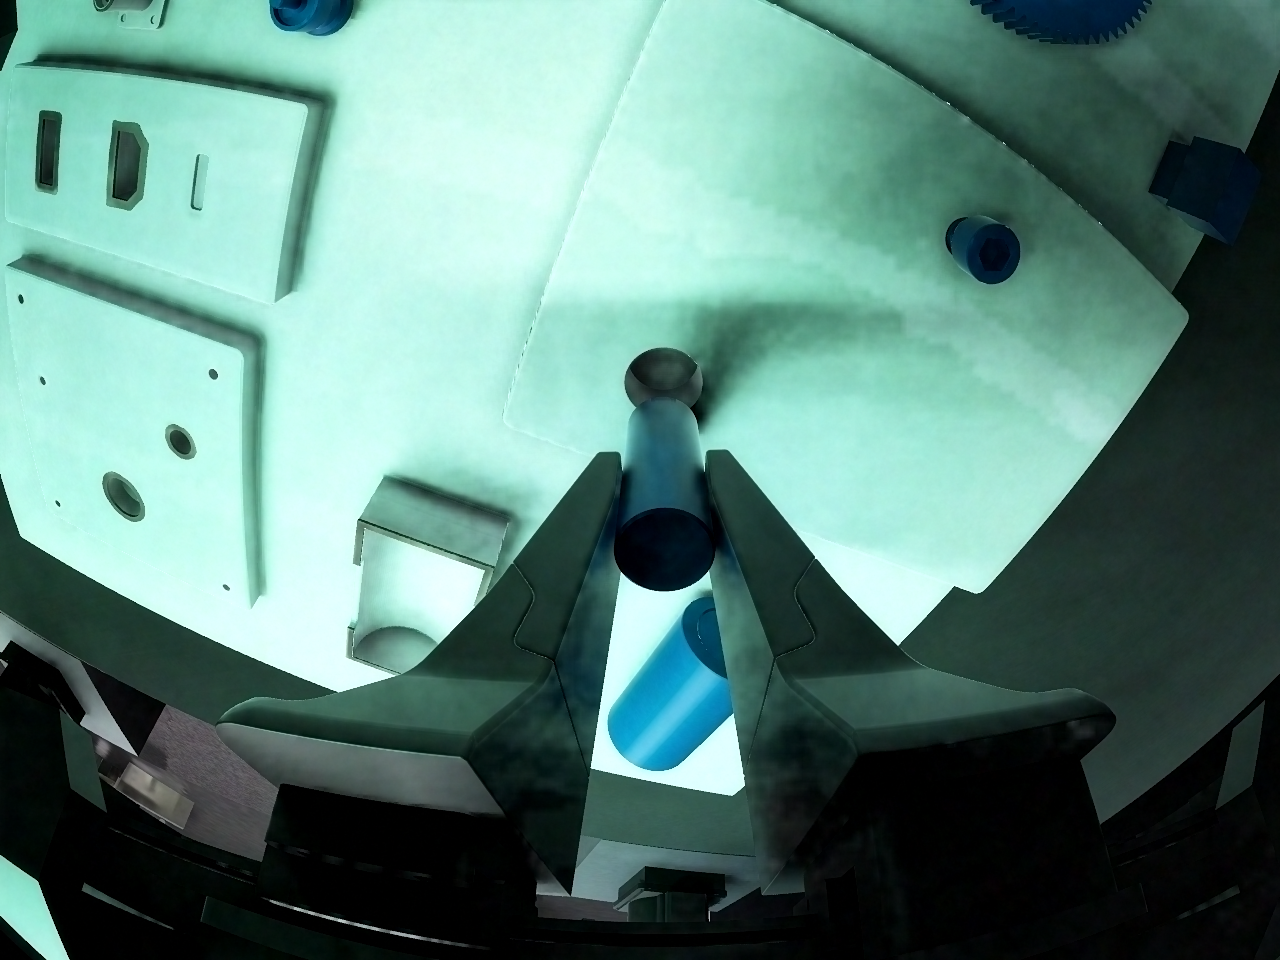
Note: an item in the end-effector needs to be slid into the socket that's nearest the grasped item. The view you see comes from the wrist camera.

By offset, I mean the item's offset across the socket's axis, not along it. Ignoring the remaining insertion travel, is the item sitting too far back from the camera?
Yes.
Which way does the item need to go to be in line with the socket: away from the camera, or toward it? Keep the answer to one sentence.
It needs to go toward the camera.
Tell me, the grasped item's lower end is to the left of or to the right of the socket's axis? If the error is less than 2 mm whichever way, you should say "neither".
neither
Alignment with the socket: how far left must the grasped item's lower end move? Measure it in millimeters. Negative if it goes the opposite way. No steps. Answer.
-0.3
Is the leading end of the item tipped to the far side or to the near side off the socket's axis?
far side
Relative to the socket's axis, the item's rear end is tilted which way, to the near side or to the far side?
near side
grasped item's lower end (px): (662, 428)
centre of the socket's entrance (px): (663, 383)
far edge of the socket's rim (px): (663, 417)
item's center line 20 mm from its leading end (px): (663, 468)
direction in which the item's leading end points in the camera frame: [0.03, -0.46, 0.89]
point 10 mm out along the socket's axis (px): (663, 405)
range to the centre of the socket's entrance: 13.4 cm
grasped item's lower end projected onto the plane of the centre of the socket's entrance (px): (662, 425)
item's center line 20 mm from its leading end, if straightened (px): (662, 480)
